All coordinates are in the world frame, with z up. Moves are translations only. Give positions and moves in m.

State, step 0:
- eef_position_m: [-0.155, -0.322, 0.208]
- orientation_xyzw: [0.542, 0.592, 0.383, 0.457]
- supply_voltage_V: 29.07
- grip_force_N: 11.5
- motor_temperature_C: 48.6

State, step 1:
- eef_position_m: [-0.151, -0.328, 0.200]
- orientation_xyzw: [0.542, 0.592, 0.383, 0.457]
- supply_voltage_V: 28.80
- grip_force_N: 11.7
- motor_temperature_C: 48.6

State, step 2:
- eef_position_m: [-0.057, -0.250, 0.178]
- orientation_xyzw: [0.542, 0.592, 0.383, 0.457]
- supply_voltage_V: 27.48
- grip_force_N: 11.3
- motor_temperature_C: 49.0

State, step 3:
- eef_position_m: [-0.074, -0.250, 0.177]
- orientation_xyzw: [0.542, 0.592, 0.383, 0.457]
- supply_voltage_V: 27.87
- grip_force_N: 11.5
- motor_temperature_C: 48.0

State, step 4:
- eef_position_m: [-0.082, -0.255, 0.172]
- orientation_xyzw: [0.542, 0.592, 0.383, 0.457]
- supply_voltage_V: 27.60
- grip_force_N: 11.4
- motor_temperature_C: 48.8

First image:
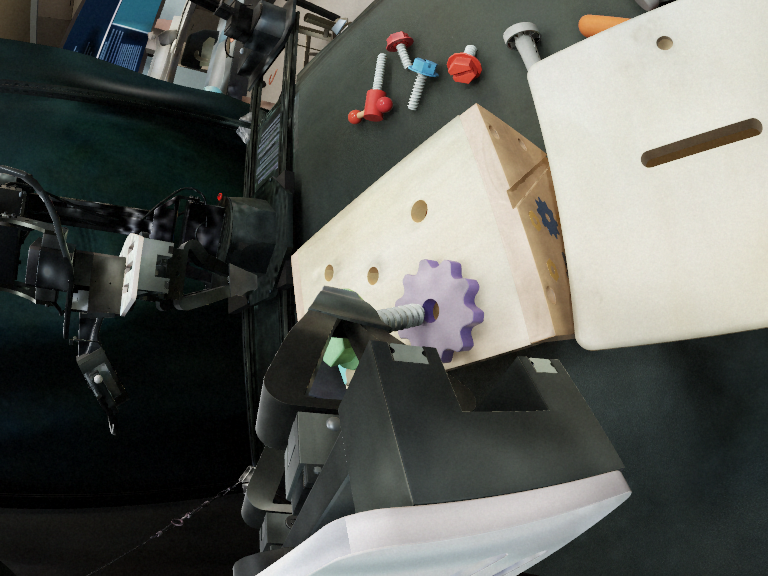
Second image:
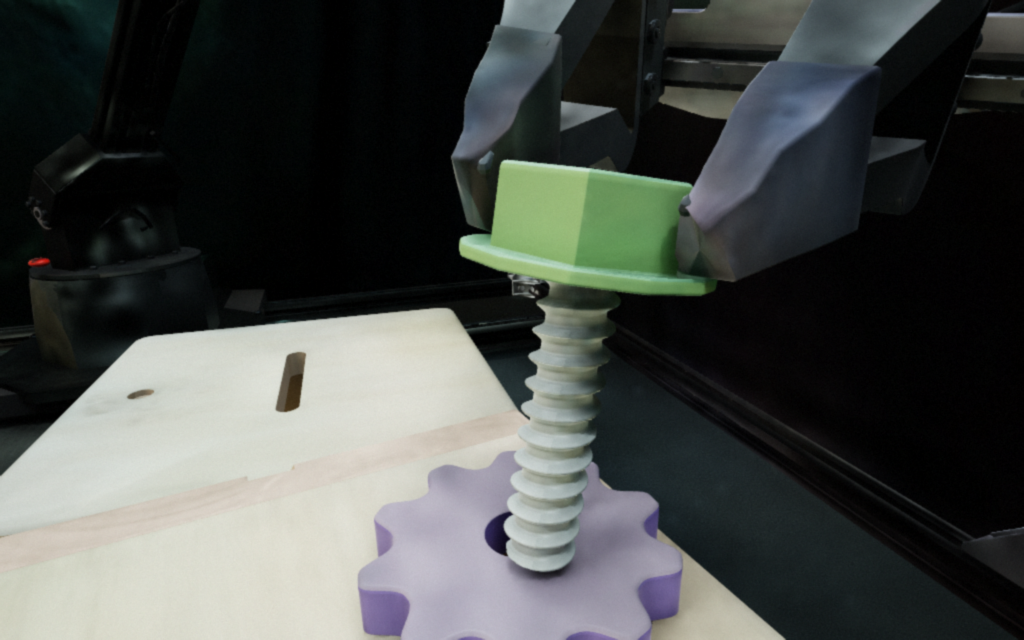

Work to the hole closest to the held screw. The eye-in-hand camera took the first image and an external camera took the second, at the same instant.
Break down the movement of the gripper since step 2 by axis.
[-0.025, -0.005, -0.006]
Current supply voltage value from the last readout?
27.60 V
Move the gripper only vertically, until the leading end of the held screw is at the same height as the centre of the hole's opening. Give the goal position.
[-0.082, -0.255, 0.171]
